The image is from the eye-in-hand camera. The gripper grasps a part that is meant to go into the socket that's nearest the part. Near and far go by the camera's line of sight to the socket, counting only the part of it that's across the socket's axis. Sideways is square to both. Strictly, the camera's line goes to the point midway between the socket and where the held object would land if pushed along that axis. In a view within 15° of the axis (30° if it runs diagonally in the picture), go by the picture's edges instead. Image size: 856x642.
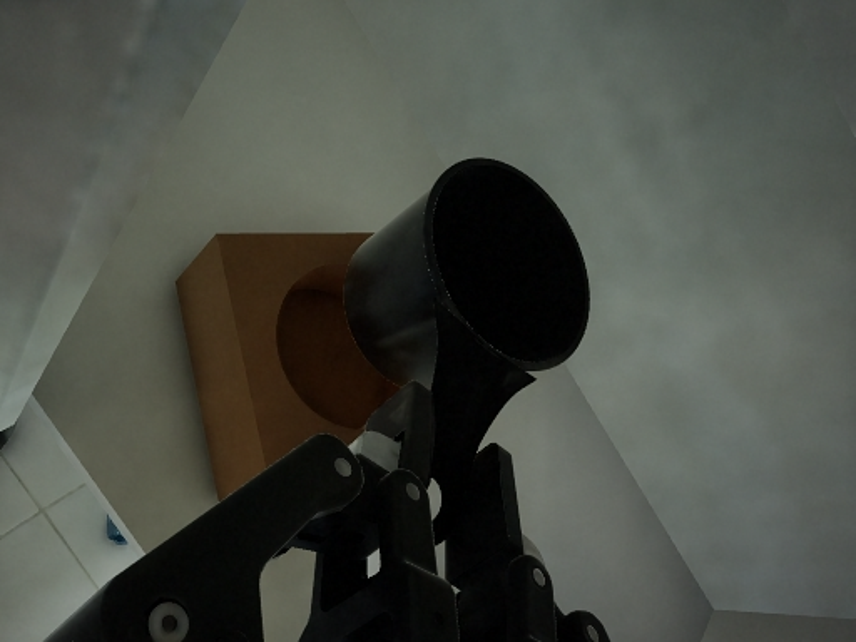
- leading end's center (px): (414, 311)
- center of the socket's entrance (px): (356, 343)
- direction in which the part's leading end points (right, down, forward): [-0.59, 0.28, 0.75]
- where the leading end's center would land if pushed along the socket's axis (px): (381, 328)
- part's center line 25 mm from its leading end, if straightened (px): (451, 292)
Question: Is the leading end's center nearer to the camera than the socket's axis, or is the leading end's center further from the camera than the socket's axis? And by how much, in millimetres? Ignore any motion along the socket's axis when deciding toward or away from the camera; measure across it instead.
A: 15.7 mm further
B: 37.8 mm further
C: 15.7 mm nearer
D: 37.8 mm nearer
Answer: A
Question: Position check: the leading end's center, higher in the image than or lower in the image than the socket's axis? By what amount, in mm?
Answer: 1.0 mm higher
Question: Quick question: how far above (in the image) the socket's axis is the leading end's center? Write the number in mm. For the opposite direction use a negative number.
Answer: 1.0
